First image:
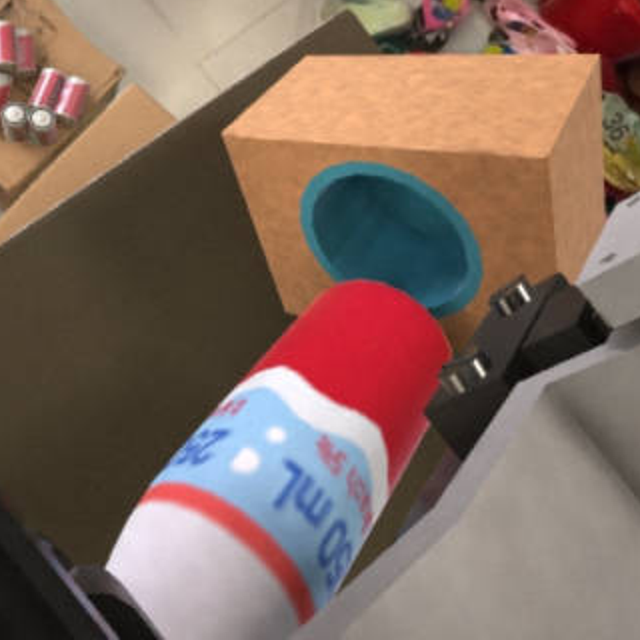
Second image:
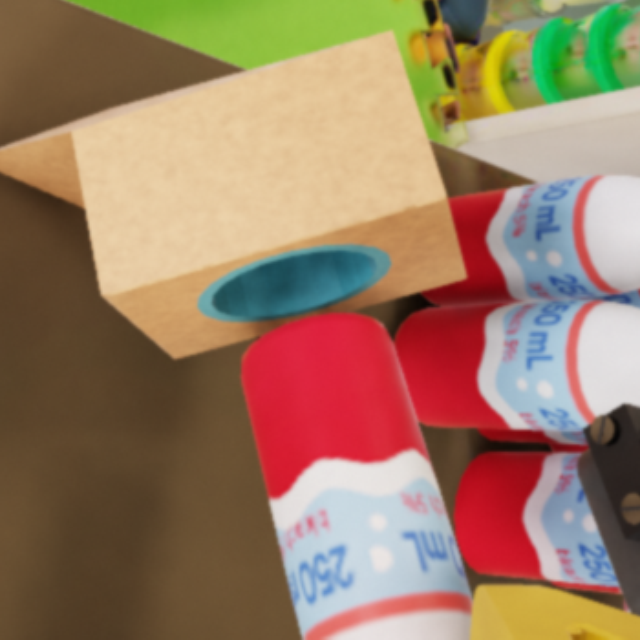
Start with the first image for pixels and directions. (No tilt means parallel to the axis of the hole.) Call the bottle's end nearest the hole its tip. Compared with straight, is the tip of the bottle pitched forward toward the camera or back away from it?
The tip is pitched back away from the camera.
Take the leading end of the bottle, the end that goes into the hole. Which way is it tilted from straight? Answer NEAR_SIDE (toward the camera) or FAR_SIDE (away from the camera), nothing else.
FAR_SIDE
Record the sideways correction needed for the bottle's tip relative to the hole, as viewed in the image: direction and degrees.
Left, 4°
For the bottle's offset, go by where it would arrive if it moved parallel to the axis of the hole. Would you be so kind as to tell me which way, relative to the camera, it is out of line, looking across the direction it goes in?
Away from the camera
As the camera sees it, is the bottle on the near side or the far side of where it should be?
the far side
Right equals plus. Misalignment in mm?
14 mm
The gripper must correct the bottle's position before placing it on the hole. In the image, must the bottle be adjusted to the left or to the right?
To the left
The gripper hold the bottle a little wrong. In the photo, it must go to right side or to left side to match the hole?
Left side
